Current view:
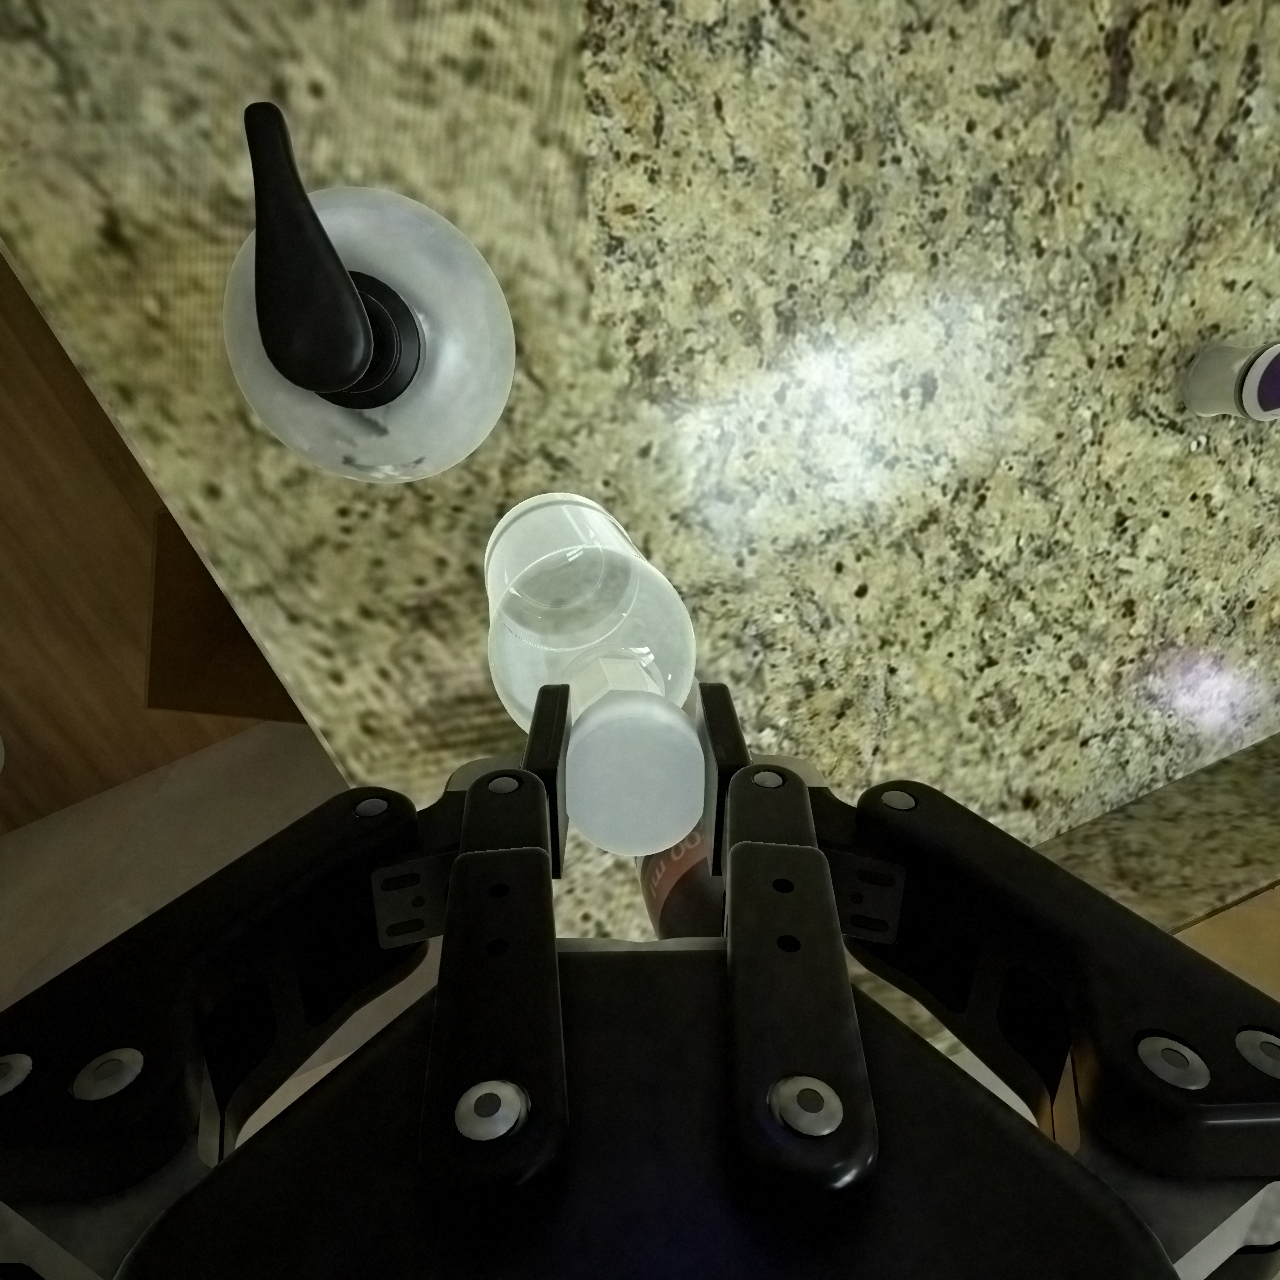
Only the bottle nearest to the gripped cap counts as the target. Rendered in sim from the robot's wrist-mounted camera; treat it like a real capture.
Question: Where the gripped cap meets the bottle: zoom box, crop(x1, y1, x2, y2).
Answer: crop(510, 640, 770, 900)
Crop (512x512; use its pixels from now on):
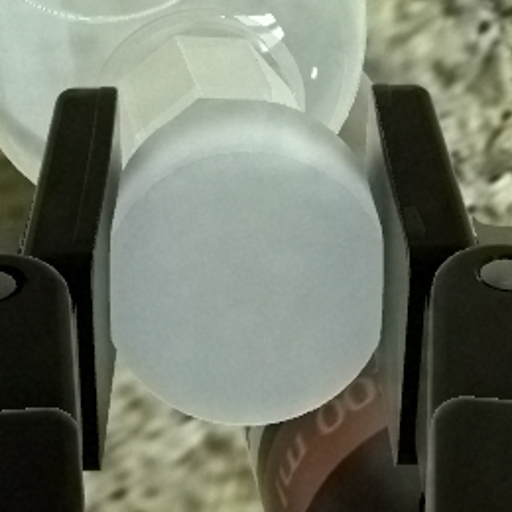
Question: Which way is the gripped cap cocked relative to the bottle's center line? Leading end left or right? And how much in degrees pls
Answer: right, 6 degrees
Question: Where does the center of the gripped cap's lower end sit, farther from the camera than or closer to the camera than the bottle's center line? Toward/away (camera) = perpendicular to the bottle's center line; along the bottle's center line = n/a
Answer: closer
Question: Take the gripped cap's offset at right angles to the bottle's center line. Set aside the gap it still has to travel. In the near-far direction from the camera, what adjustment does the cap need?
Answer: Move it farther from the camera.
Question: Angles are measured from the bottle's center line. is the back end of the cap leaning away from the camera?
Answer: no
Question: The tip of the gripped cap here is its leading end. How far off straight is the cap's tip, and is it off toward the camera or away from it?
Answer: 13°, away from the camera
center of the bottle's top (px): (223, 173)
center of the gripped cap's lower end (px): (243, 229)
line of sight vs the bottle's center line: 29 degrees
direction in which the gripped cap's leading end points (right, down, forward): [-0.03, -0.18, 0.98]
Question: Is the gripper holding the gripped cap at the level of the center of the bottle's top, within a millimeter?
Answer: no
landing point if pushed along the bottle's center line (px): (216, 160)
